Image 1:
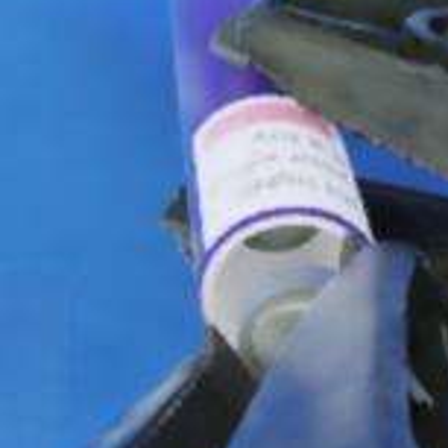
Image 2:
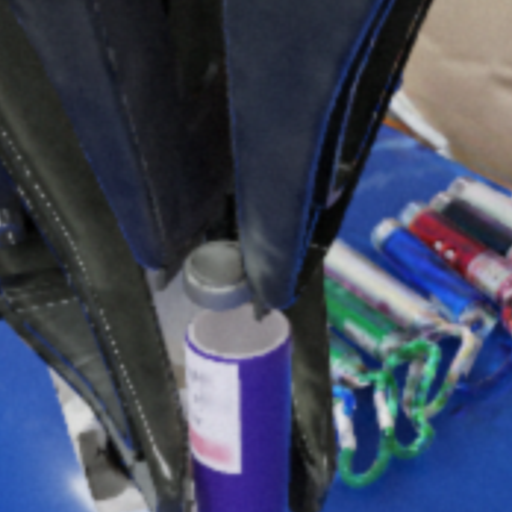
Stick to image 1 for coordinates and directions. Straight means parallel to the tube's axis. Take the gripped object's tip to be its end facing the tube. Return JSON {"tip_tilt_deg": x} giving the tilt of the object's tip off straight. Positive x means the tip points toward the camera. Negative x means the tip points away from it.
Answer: {"tip_tilt_deg": -8}
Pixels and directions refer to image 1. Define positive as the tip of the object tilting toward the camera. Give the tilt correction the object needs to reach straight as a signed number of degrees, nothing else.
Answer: 8
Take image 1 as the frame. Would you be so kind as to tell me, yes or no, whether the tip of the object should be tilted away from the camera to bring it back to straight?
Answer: No
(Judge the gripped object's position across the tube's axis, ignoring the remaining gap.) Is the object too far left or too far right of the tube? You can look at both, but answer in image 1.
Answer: right
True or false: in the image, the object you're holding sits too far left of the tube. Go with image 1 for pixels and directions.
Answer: False
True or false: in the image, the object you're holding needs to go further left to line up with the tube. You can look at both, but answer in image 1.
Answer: True
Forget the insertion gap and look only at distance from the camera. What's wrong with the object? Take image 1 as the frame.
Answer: Too close to the camera.
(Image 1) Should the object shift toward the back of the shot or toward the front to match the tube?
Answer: Toward the back
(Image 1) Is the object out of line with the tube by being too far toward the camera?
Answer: Yes
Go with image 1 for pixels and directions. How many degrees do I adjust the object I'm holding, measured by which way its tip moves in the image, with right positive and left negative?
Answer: -11°
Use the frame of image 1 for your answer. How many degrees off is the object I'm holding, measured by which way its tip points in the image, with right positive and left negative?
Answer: 11°
